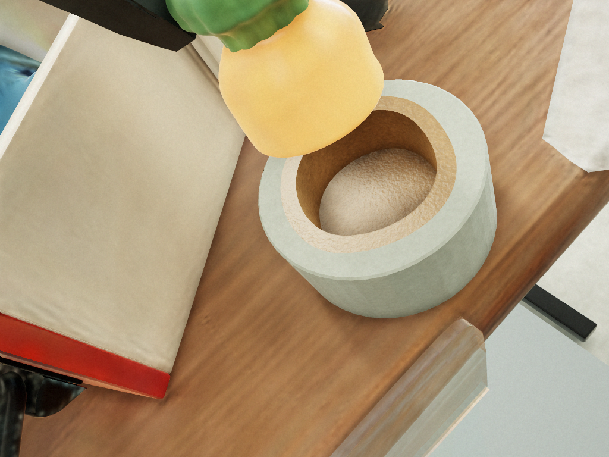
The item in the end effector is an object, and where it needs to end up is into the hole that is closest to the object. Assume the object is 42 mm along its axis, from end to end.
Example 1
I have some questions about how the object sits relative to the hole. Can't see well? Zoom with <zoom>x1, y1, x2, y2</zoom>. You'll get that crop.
<zoom>150, 0, 480, 330</zoom>
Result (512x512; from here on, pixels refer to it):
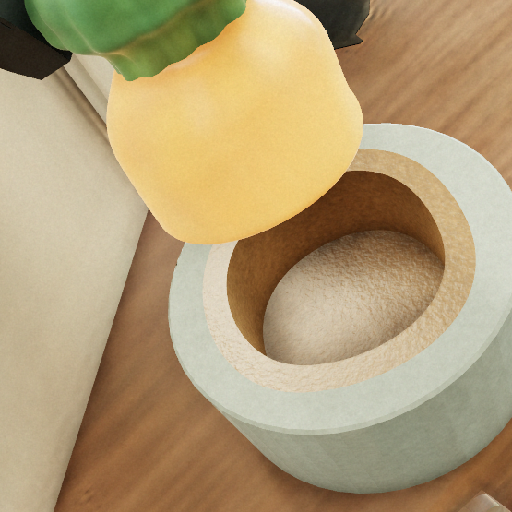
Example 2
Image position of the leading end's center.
[257, 158]
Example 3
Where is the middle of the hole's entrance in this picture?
[330, 262]
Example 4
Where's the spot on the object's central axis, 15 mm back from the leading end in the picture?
[213, 84]
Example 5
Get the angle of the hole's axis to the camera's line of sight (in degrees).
39
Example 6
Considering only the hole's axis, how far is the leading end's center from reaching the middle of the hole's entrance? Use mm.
23.9 mm
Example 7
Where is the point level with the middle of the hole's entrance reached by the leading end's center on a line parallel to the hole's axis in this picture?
[303, 242]
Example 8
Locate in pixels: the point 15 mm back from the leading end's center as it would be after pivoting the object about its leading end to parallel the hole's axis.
[220, 90]
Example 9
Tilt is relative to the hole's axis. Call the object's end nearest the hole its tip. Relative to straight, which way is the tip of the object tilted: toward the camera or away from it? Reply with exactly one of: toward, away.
toward
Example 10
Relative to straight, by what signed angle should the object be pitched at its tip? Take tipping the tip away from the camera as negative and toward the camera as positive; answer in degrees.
-9°
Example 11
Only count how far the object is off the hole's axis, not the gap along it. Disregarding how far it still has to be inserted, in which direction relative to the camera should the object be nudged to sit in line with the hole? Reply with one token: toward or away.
toward
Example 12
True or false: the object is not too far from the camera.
False
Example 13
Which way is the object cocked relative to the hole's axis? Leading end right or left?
right
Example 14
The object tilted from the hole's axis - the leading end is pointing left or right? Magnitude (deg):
2° right
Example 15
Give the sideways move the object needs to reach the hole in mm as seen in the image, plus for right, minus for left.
+2.5 mm
